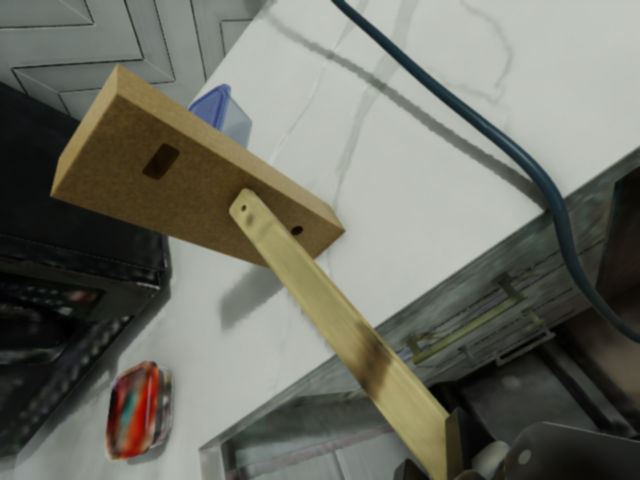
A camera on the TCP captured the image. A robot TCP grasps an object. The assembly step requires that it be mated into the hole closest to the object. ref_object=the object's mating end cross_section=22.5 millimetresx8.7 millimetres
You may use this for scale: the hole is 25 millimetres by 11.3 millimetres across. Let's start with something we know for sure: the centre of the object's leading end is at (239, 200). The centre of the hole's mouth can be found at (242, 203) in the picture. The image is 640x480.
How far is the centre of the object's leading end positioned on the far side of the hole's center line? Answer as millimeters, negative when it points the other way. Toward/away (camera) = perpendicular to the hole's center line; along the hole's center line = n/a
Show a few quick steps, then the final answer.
Leading end at (239, 200), hole at (242, 203)
Gap along the axis ≈ 2.5 mm
Pushed straight in, it lands at (239, 197)
Its miss has a component of 6.3 px nearer to the camera
Scale that way ≈ 1.06 px/mm
Offset = 6.3 / 1.06 = 5.9 mm
Answer: -5.9
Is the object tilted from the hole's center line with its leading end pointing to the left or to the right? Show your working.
Leading end at (239, 200)
50 mm back along its center line: (272, 240)
If it were straight, that would be at (257, 249)
The difference has a component of 17.4 px to the right
At about 1.62 px/mm, that's 17.4 / 1.62 = 10.7 mm
Its back end leans asin(10.7 / 50) = 12° that way, so its leading end points to the left
Answer: left
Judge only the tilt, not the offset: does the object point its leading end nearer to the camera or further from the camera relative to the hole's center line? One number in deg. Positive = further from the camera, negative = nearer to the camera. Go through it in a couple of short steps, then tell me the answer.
Leading end at (239, 200)
50 mm back along its center line: (272, 240)
If it were straight, that would be at (257, 249)
The difference has a component of 2.5 px nearer to the camera
At about 1.04 px/mm, that's 2.5 / 1.04 = 2.4 mm
Its back end leans asin(2.4 / 50) = 3° that way, so its leading end points further from the camera
Answer: 3
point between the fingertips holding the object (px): (451, 463)
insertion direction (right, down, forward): [-0.38, -0.70, 0.60]
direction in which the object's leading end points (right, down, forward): [-0.57, -0.58, 0.59]
